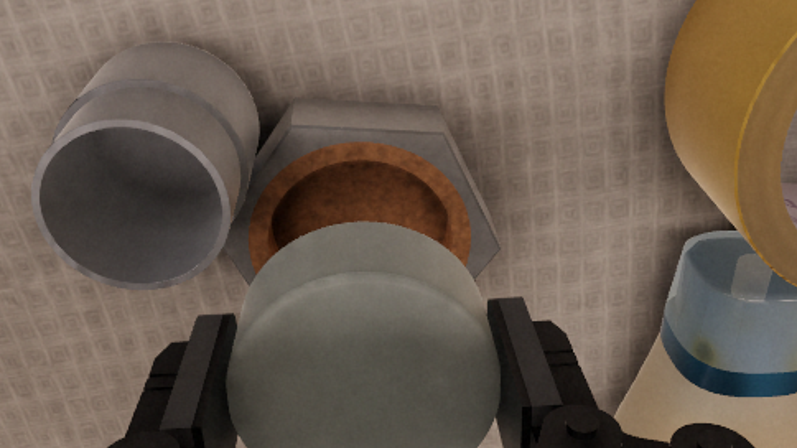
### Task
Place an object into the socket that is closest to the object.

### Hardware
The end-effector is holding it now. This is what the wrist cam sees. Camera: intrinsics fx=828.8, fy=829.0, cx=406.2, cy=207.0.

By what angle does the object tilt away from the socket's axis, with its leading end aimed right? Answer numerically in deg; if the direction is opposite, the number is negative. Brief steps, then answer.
Leading end at (363, 331)
20 mm back along its center line: (365, 389)
If it were straight, that would be at (365, 395)
The difference has a component of 0.6 px left
At about 5.3 px/mm, that's 0.6 / 5.3 = 0.1 mm
Its rear end leans asin(0.1 / 20) = 0° that way
Answer: 0

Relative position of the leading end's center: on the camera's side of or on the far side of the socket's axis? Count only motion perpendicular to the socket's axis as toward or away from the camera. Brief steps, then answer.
Leading end at (363, 331), socket at (360, 243)
Gap along the axis ≈ 64.1 mm
Pushed straight in, it lands at (359, 192)
Its miss has a component of 51.0 px towards the camera
Scale that way ≈ 3.09 px/mm
Offset = 51.0 / 3.09 = 16.5 mm
Answer: camera's side

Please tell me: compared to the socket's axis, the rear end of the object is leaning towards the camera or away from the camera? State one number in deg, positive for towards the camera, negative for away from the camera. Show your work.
If it were straight, the object would be seen about 37° from end-on
It's seen about 33° from end-on
Its rear end leans 37 - 33 = 4° towards the camera, so its leading end points away from the camera
Answer: 4
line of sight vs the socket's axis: 31 degrees
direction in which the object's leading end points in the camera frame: [-0.06, -0.41, 0.91]
